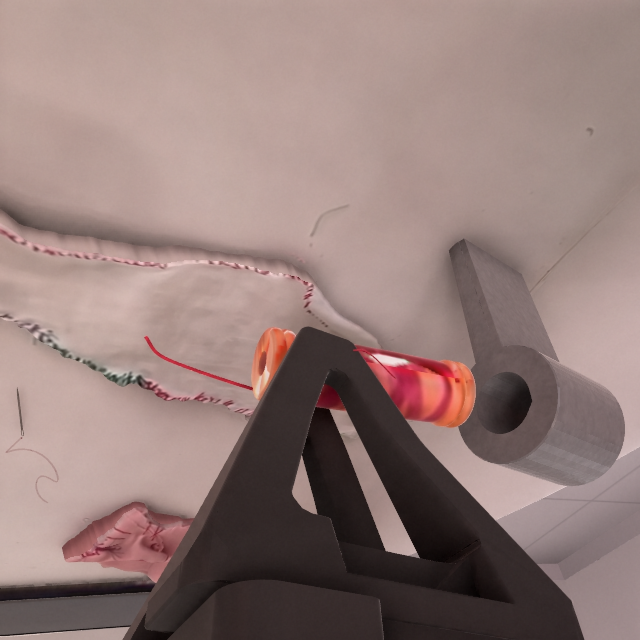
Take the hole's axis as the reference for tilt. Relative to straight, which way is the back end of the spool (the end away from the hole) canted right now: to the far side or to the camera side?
Far side
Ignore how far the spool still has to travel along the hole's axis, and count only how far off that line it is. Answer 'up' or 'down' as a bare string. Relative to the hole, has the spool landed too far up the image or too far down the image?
down
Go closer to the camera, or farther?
Farther.
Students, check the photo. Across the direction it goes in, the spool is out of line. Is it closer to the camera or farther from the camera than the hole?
Closer
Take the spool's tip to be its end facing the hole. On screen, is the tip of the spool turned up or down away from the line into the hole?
up
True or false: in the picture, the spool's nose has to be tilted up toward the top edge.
False
